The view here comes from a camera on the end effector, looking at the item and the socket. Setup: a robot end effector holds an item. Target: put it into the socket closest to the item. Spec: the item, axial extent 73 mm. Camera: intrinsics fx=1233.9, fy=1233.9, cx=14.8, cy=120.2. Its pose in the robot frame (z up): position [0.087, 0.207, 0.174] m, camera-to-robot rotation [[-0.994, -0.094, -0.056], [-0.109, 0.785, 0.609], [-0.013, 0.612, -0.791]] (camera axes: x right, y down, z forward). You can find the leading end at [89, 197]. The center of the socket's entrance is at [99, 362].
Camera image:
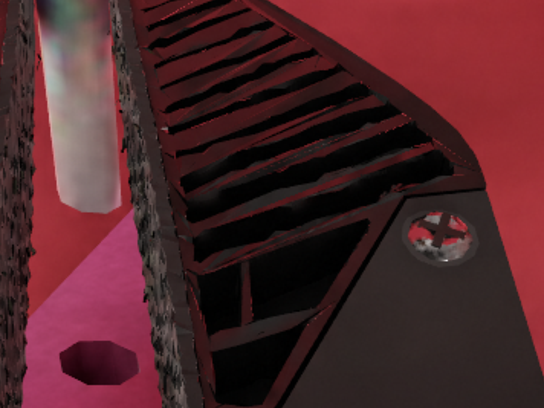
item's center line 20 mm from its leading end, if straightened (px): [70, 79]
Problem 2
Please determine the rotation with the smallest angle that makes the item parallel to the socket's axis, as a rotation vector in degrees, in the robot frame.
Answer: [7, 2, 4]
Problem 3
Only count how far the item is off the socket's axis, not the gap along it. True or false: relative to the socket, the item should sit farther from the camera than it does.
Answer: False
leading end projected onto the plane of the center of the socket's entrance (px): [110, 333]
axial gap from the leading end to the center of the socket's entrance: 27.4 mm
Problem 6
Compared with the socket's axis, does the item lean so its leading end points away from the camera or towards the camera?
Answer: away
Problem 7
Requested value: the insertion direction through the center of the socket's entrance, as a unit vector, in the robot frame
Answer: [-0.26, 0.97, 0.00]
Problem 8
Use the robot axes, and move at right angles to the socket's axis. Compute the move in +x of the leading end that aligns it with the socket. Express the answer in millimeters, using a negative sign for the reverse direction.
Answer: 1.8
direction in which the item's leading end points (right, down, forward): [0.09, 0.70, 0.71]
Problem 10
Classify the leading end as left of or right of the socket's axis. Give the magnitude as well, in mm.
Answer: 2.3 mm right
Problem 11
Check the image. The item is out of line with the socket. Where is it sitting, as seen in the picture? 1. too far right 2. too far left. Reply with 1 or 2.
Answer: 1
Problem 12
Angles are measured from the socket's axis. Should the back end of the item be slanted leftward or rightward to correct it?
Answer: It should be slanted leftward.
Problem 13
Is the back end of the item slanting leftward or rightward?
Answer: It slants rightward.
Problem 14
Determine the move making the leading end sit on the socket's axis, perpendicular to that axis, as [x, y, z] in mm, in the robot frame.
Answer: [1.8, 0.5, 5.3]
